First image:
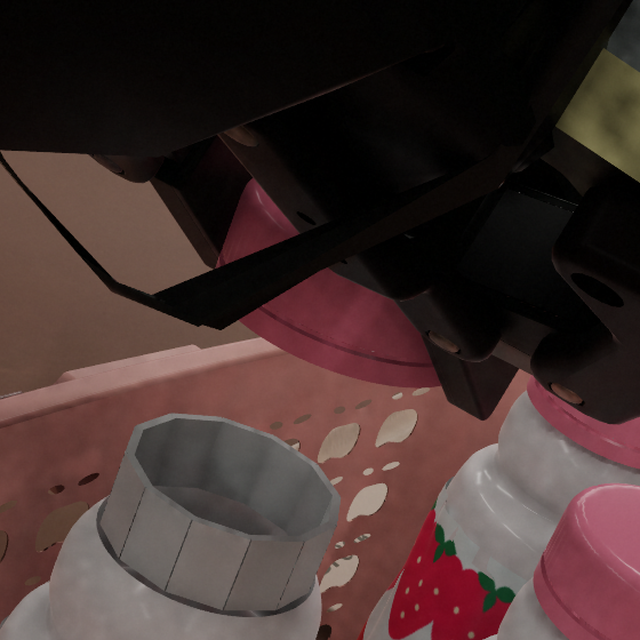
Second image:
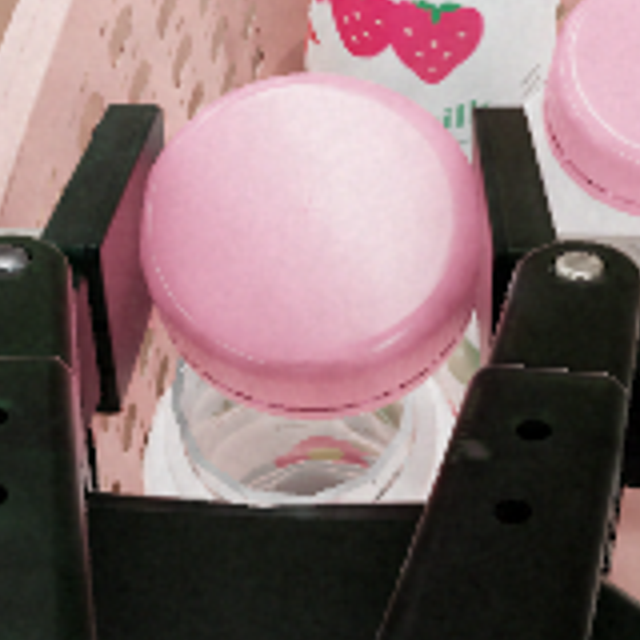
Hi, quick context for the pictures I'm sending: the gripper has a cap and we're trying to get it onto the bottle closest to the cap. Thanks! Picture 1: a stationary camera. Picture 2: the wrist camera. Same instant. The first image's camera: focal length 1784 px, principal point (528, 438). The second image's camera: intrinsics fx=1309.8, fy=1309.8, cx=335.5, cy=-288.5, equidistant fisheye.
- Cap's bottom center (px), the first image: (342, 318)
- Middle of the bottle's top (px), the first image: (235, 474)
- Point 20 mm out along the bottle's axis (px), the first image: (278, 364)
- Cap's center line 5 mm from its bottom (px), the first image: (353, 288)
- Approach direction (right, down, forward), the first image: [-0.38, 0.83, 0.41]
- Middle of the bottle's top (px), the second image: (293, 390)
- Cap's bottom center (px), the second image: (316, 267)
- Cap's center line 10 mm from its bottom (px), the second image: (312, 234)
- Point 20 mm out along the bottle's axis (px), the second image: (285, 344)
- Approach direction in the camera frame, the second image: [0.02, 0.73, 0.68]
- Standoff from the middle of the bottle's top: 28.3 mm
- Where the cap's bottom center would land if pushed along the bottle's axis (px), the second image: (322, 341)
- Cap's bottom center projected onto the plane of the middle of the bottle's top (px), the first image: (280, 473)

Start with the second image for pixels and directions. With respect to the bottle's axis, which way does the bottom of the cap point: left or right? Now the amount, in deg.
1.0° right

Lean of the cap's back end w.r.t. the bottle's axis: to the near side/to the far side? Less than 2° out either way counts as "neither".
neither

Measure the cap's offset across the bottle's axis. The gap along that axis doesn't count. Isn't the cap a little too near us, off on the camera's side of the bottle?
No

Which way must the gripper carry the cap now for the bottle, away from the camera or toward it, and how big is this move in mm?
Toward the camera, 6.9 mm.
